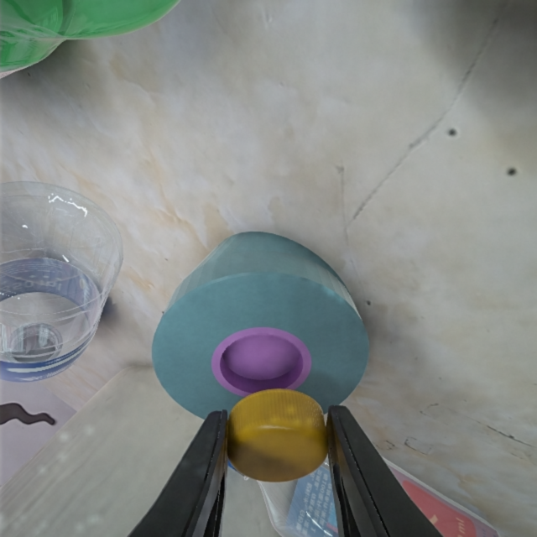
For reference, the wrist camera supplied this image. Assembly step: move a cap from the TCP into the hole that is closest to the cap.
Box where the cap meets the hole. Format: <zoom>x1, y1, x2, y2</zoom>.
<zoom>160, 290, 390, 520</zoom>
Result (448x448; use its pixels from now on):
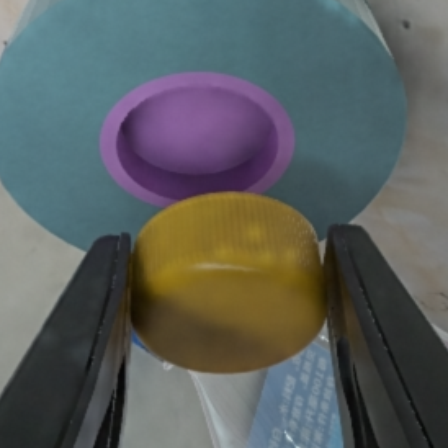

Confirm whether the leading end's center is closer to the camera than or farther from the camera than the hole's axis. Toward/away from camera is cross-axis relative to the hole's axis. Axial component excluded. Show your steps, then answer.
Leading end at (225,254), hole at (197,147)
Gap along the axis ≈ 20.8 mm
Pushed straight in, it lands at (220,153)
Its miss has a component of 6.9 px farther from the camera
Scale that way ≈ 3.73 px/mm
Offset = 6.9 / 3.73 = 1.8 mm
So: farther
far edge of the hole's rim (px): (200,201)
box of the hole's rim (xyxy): [116, 85, 278, 201]
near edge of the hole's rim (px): (194,85)
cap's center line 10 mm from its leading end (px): (229,317)
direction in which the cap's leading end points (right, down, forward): [-0.03, -0.48, 0.87]
